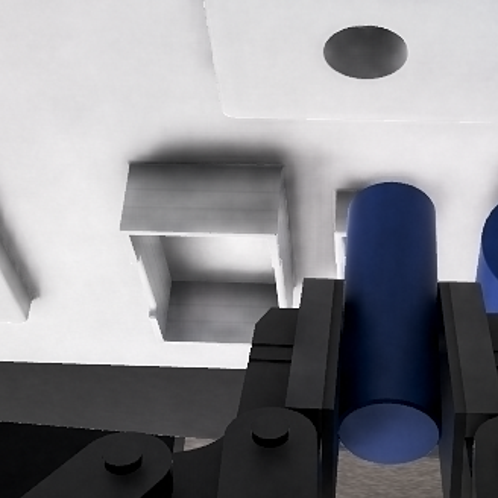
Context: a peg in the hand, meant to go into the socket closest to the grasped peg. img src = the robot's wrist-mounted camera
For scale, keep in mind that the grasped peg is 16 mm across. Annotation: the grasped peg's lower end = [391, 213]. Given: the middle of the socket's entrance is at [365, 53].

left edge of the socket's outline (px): [323, 52]
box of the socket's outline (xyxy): [323, 25, 408, 79]
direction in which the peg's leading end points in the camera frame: [0.06, -0.65, 0.76]
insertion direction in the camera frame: [0.05, -0.83, 0.55]

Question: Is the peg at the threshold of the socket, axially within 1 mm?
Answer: no
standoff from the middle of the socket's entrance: 37 mm
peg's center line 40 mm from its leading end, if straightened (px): [389, 422]
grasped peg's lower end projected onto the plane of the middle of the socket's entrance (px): [393, 55]

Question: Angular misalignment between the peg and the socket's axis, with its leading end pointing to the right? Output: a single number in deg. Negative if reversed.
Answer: 0

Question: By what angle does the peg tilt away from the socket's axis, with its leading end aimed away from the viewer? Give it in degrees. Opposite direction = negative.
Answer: 16

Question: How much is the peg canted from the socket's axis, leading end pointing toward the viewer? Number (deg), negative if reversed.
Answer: -16
